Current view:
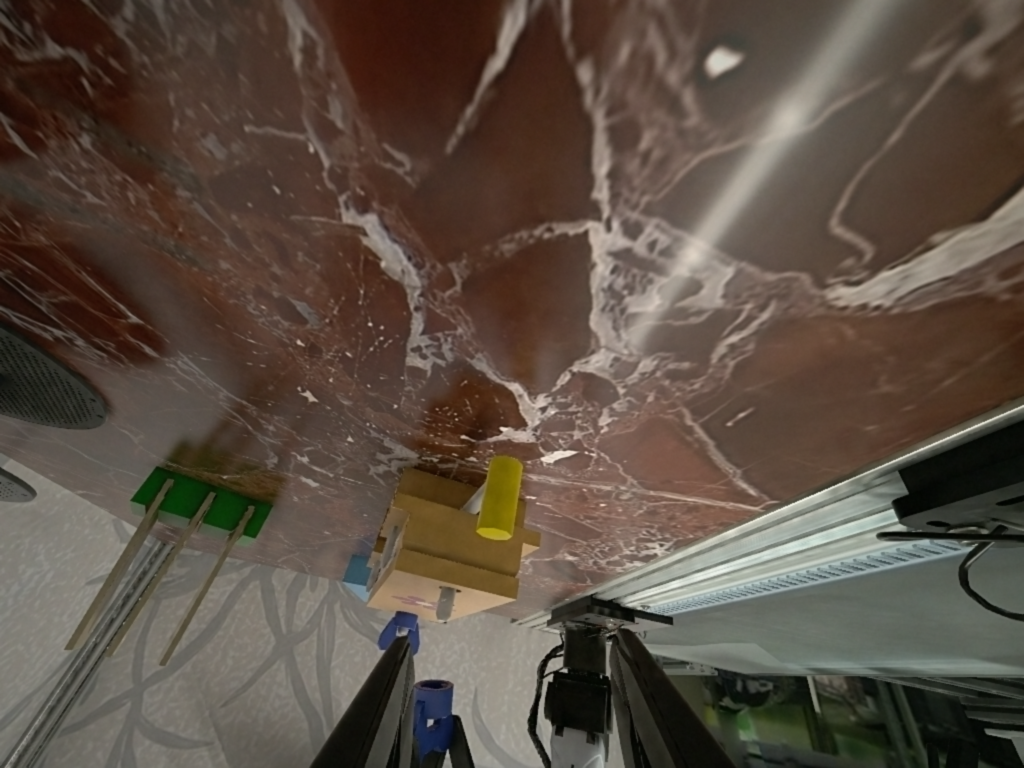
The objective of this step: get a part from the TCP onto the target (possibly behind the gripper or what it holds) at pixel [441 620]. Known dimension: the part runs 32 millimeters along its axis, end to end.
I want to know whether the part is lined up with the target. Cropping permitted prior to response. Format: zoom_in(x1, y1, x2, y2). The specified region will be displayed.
zoom_in(360, 580, 530, 750)
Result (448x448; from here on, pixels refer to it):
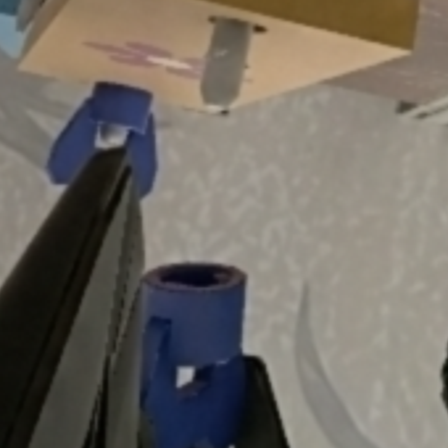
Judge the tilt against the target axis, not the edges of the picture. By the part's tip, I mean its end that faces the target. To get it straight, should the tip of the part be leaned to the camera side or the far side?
Lean it 13° to the far side.
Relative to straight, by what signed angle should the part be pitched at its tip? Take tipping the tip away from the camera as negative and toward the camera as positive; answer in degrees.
-13°
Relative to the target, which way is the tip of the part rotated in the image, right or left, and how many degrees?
Left, 8 degrees
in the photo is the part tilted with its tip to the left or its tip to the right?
left
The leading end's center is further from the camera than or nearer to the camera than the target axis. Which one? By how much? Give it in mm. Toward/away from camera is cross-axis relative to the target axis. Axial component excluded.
Can't tell exactly from this view: somewhere between 14.0 mm nearer and 7.0 mm further. I'd look again from closer, or from another side.
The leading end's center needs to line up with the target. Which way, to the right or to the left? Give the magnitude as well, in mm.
3.6 mm left
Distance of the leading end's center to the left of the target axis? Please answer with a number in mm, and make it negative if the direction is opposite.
-3.6
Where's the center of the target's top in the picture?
(215, 107)
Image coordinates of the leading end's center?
(195, 274)
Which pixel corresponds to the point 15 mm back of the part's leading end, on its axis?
(187, 365)
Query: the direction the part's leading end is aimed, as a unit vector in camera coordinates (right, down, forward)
[0.04, -0.91, 0.41]
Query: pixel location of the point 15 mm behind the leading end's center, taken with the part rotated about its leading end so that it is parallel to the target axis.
(175, 368)
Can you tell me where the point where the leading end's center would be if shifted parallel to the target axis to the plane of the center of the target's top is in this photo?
(231, 109)
